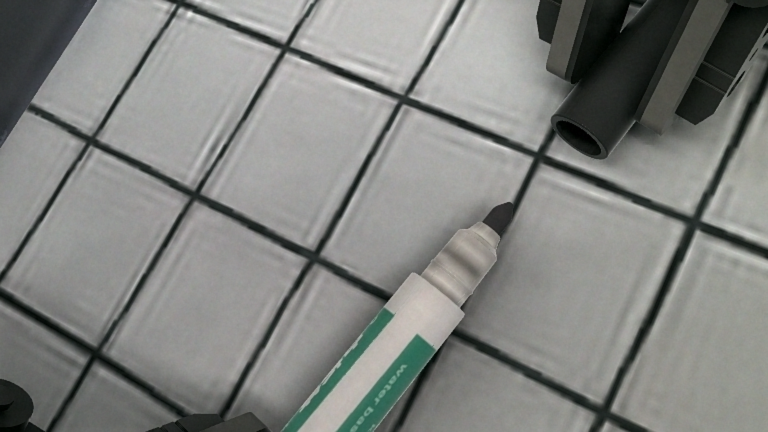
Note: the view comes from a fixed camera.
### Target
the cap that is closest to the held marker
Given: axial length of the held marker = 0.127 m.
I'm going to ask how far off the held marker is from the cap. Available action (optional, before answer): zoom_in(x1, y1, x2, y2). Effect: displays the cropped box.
zoom_in(390, 50, 640, 300)
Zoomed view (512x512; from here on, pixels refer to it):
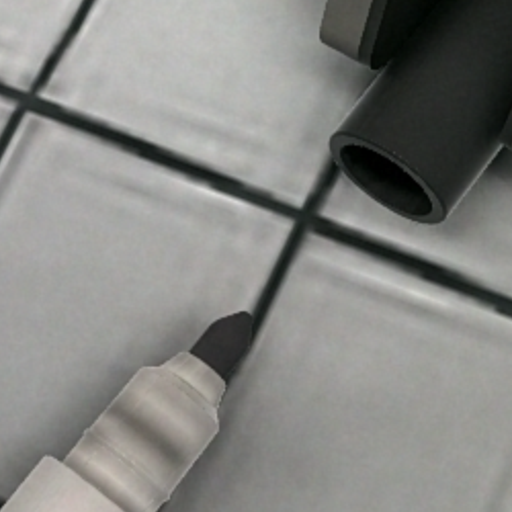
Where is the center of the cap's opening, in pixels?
x=385, y=180
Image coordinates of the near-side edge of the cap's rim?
x=397, y=165
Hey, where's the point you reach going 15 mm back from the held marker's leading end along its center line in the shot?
x=163, y=419
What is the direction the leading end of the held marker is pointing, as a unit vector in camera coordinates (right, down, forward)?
[0.63, -0.76, 0.12]
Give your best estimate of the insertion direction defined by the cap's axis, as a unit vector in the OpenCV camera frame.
[0.62, -0.77, 0.11]
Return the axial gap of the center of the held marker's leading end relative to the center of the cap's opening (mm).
22
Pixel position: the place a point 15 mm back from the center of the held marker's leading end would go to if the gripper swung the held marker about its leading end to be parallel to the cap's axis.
x=164, y=420
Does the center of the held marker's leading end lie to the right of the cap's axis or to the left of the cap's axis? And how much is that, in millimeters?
3 mm left
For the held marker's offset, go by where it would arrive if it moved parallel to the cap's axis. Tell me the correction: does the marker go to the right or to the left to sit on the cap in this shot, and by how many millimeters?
To the right, 3 millimeters
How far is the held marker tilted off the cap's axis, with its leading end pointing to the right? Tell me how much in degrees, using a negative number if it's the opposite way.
1
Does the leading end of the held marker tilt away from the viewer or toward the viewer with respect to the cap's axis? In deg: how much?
0°
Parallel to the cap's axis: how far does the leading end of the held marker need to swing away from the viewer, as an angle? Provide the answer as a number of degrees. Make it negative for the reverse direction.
0
